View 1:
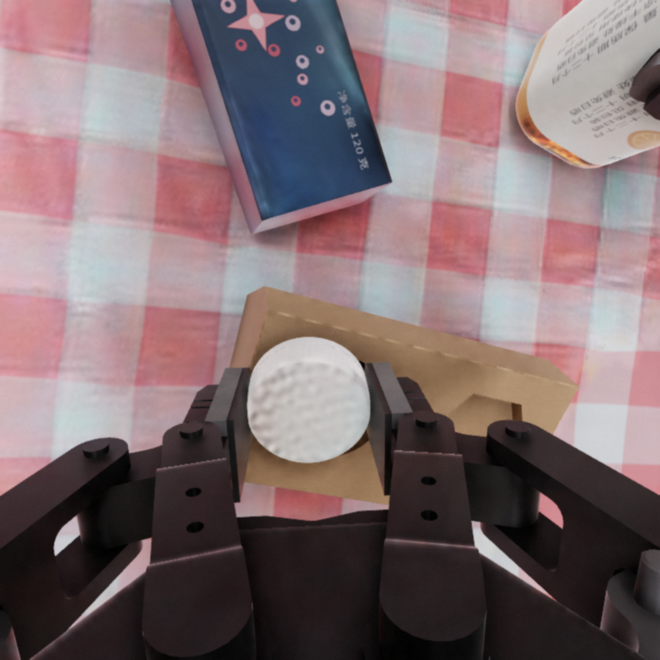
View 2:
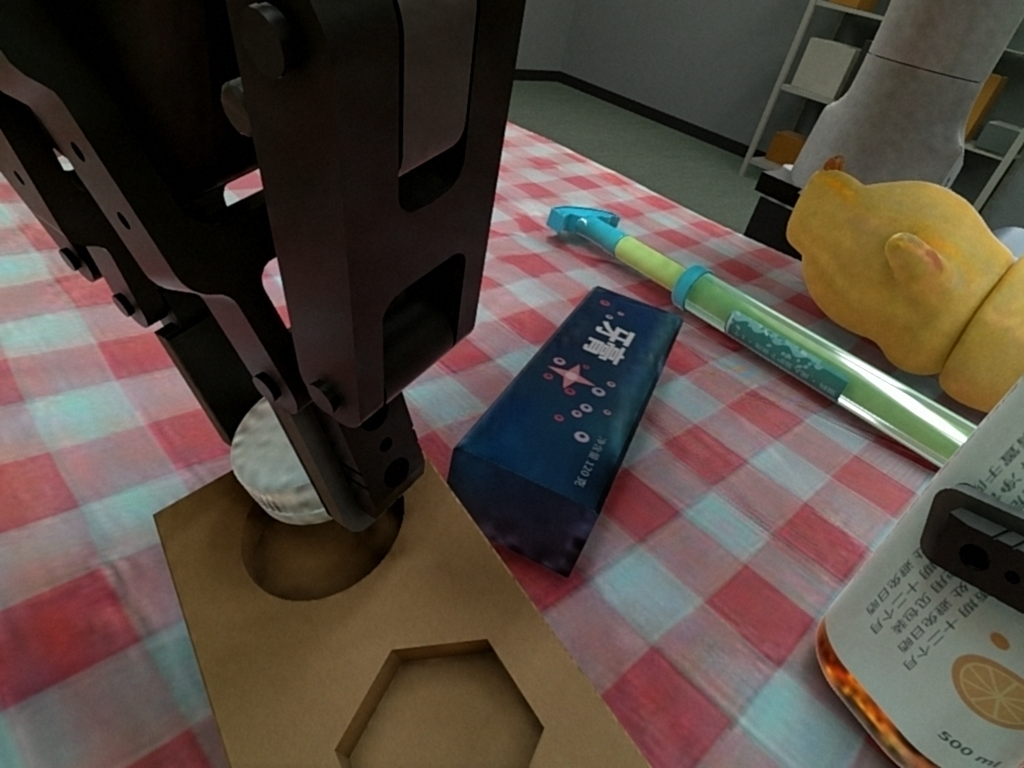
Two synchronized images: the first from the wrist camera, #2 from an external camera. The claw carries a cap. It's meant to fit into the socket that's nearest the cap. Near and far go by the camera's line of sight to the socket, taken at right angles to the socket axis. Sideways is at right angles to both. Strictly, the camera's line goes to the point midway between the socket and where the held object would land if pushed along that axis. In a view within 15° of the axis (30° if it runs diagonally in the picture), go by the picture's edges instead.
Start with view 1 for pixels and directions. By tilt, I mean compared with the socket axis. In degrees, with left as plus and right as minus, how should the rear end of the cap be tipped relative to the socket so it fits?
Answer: -5°

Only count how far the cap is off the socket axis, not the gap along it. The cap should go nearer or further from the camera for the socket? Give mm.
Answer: Further, 12.0 mm.

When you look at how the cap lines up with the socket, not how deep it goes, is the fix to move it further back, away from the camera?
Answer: Yes

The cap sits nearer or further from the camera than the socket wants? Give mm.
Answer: Nearer, 12.0 mm.

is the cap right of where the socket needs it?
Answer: no

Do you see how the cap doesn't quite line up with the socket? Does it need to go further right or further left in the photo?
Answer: It needs to go further right.

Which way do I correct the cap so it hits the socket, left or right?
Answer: right
